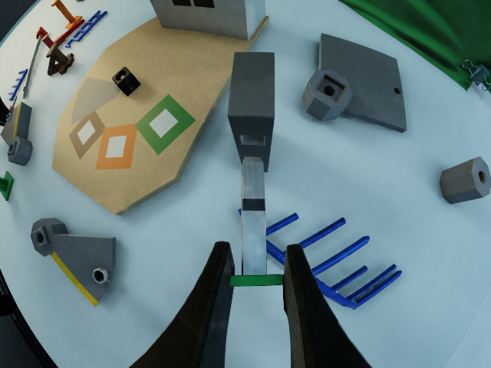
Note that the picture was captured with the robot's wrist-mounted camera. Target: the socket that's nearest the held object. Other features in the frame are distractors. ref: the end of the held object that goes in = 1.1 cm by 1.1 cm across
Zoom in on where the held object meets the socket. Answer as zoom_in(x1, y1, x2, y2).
zoom_in(200, 100, 320, 220)
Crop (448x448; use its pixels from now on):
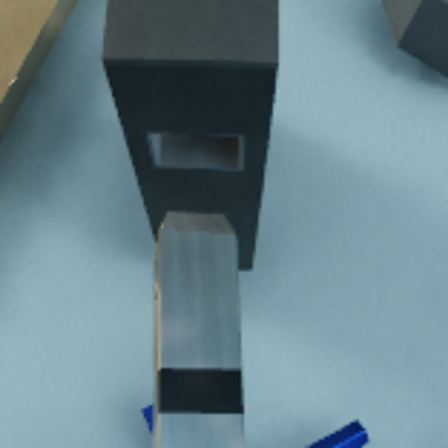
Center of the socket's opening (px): x=197, y=152
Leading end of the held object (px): x=193, y=225
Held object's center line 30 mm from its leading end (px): x=197, y=423
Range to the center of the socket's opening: 12.3 cm
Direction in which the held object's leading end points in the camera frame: [-0.01, -0.93, 0.37]
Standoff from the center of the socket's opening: 10.6 mm
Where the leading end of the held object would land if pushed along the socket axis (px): x=196, y=158
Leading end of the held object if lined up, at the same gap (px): x=193, y=220
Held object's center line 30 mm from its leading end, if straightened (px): x=181, y=429
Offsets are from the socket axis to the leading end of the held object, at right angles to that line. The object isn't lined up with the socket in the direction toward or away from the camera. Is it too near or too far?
Too far
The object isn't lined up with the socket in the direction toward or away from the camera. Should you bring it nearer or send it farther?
Nearer
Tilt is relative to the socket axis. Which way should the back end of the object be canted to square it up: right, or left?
It should be canted left.
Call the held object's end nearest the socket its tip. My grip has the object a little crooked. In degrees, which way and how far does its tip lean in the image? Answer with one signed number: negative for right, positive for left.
4°
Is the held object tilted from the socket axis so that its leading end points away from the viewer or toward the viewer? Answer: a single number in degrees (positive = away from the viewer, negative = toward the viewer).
11
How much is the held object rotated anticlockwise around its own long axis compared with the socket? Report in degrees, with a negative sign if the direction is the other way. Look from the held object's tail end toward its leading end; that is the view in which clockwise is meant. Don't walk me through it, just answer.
-8
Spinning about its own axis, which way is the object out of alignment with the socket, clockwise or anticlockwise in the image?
It's out clockwise.
